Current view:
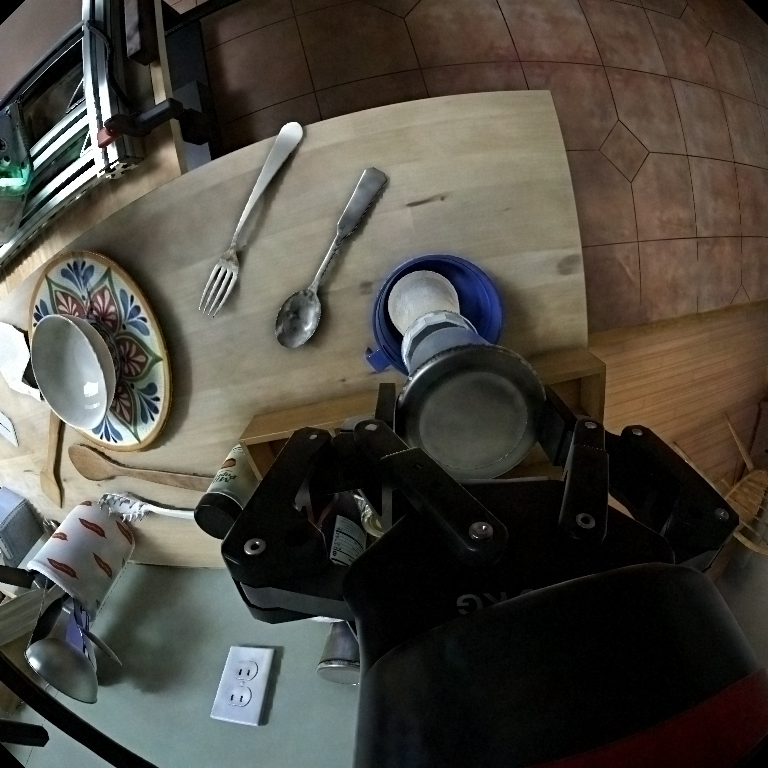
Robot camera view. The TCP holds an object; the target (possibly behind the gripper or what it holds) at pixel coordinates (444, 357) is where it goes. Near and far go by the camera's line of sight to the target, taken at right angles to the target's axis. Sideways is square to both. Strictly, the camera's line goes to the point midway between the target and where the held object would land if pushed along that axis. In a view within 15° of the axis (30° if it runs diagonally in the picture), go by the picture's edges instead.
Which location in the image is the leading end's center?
(452,368)
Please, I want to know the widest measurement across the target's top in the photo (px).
77 px
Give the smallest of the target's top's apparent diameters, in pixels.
72 px
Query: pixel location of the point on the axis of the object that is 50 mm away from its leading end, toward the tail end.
(468,409)
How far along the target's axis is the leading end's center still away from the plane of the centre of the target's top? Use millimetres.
2.9 mm
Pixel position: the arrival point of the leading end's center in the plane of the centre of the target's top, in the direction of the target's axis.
(451,366)
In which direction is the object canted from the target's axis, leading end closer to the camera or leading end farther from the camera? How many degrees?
farther, 2°
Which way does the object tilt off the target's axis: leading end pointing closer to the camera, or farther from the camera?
farther
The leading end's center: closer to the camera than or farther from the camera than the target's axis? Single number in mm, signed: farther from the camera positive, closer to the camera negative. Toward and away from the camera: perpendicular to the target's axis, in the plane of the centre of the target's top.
7.2
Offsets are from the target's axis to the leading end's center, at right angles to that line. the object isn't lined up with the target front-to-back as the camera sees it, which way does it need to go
forward, toward the camera
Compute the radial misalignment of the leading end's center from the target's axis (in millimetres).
7.5 mm
